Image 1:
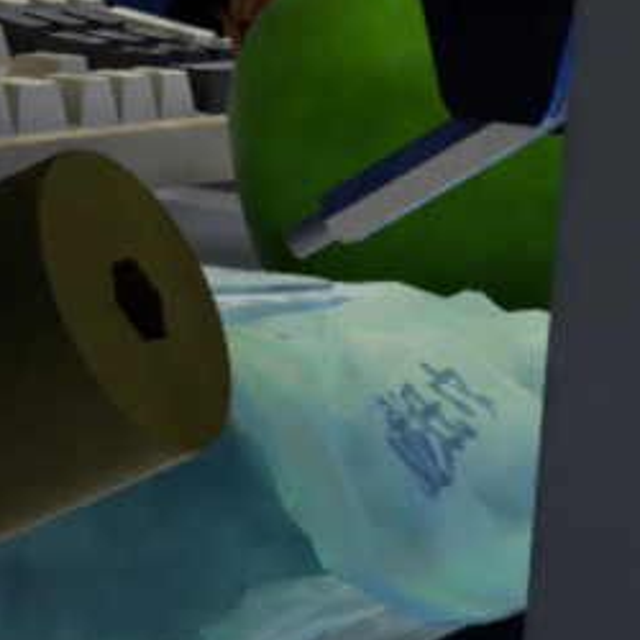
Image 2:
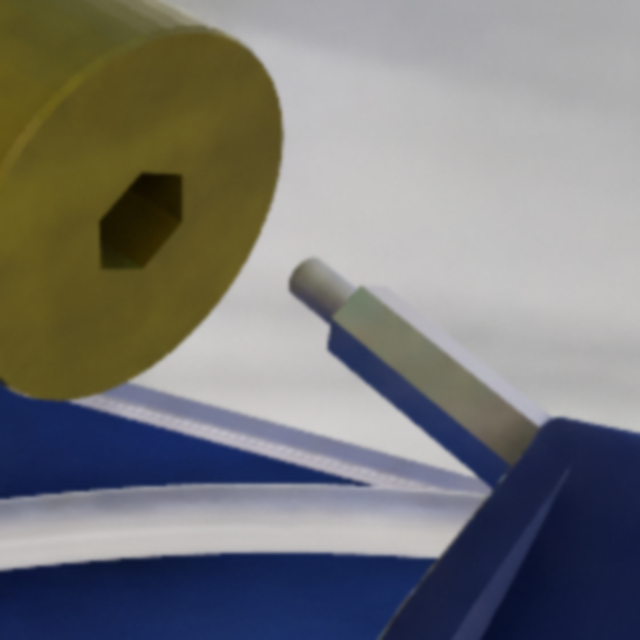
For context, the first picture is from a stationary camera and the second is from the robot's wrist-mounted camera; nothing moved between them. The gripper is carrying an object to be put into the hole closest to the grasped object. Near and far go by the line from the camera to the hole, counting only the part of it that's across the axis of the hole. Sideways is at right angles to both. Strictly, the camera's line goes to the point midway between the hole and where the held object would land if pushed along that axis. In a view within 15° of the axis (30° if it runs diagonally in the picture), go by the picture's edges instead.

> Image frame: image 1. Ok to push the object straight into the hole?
No. Tilt the object's back end 5 degrees toward the bottom of the picture and 4 degrees away from the viewer, pivoting on its leading end. Shift the object 1 mm toward the top of the picture and 3 mm toward the viewer. Then push it straight in.
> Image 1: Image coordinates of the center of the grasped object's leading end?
[293, 244]
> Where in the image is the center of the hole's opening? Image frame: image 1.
[138, 299]
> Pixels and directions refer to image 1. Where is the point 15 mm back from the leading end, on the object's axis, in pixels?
[428, 166]
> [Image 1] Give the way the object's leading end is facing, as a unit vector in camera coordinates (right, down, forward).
[-0.82, 0.45, 0.36]
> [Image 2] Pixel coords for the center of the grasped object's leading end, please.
[302, 274]
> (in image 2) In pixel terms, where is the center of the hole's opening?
[142, 221]
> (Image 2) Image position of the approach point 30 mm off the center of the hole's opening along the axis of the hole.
[477, 435]
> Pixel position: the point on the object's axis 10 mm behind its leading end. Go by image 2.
[410, 361]
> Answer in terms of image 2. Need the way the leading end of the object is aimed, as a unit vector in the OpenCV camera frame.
[-0.72, -0.52, 0.46]
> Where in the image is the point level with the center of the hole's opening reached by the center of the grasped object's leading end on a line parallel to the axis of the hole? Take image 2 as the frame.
[151, 181]
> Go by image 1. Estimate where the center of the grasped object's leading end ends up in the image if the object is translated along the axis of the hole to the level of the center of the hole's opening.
[158, 306]
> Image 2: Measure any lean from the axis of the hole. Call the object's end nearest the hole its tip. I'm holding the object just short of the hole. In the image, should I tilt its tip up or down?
Down
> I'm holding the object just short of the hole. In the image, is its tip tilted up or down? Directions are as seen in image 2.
Up
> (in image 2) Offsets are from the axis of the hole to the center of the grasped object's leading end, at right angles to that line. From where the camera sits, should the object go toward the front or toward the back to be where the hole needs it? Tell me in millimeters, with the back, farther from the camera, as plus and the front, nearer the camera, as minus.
+2 mm
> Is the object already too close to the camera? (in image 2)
Yes
